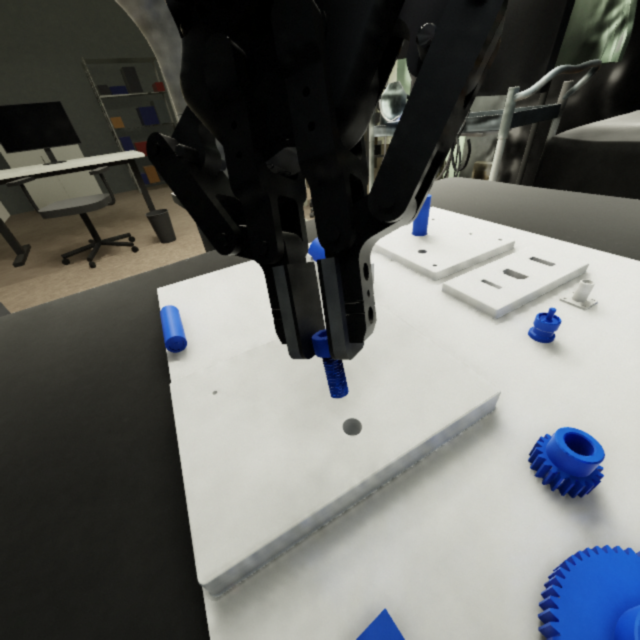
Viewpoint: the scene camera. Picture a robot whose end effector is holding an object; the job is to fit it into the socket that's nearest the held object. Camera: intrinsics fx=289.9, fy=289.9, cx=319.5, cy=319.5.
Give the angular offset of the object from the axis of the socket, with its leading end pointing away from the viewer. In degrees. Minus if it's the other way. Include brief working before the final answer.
If it were straight, the object would be seen about 39° from end-on
It's seen about 59° from end-on
Its tail end leans 59 - 39 = 20° away from the viewer, so its leading end points toward the viewer
=> -20
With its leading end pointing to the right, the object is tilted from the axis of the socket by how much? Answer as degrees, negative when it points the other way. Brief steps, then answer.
Leading end at (339, 393)
20 mm back along its center line: (330, 351)
If it were straight, that would be at (336, 360)
The difference has a component of 6.3 px to the left
At about 2.5 px/mm, that's 6.3 / 2.5 = 2.5 mm
Its tail end leans asin(2.5 / 20) = 7° that way, so its leading end points to the right
=> +7
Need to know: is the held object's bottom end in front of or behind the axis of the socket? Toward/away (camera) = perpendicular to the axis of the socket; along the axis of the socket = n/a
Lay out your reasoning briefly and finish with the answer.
Leading end at (339, 393), socket at (352, 426)
Gap along the axis ≈ 22.2 mm
Pushed straight in, it lands at (342, 424)
Its miss has a component of 3.0 px away from the viewer
Scale that way ≈ 1.88 px/mm
Offset = 3.0 / 1.88 = 1.6 mm
=> behind
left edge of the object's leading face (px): (330, 395)
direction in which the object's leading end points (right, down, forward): [0.21, 0.94, 0.28]
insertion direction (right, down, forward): [0.10, 0.80, 0.59]
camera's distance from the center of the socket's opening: 14.6 cm
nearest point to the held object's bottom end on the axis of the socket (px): (350, 396)
